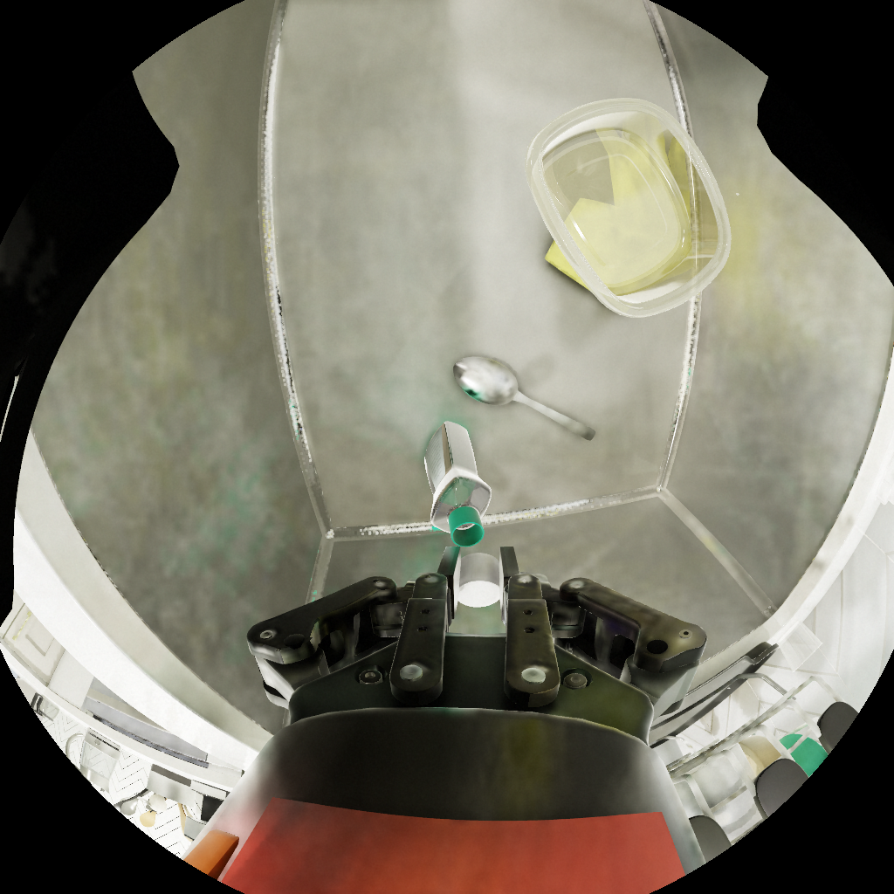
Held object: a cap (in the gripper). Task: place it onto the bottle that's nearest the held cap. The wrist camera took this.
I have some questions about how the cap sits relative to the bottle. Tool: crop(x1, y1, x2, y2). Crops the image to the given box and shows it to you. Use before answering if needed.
crop(370, 480, 510, 620)
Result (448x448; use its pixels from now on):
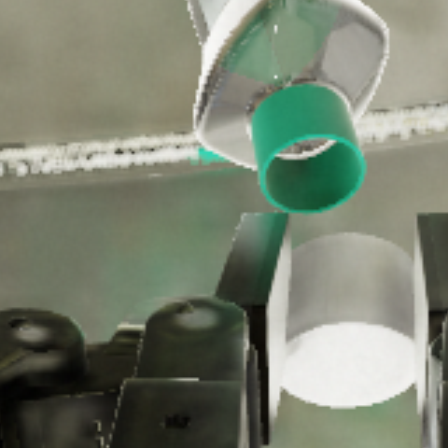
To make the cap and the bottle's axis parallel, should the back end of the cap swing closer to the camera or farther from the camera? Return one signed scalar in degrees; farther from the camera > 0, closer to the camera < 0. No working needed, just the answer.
-0.8
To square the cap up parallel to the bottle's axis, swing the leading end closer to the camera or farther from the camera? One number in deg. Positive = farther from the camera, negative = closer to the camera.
0.8
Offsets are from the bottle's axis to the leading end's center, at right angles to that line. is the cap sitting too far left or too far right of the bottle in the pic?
too far right
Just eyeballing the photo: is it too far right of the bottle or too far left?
It's too far right.
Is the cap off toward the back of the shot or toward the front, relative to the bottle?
Toward the front
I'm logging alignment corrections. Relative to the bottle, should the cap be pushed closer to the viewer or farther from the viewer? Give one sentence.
It should be pushed farther from the viewer.
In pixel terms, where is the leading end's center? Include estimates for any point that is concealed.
(345, 280)
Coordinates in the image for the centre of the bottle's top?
(313, 175)
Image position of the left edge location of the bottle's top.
(260, 188)
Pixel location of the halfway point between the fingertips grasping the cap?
(349, 280)
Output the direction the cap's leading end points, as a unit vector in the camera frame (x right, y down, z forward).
[0.04, -0.49, 0.87]
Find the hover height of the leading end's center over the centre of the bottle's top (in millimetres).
31 mm
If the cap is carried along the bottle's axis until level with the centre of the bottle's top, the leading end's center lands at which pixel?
(313, 158)
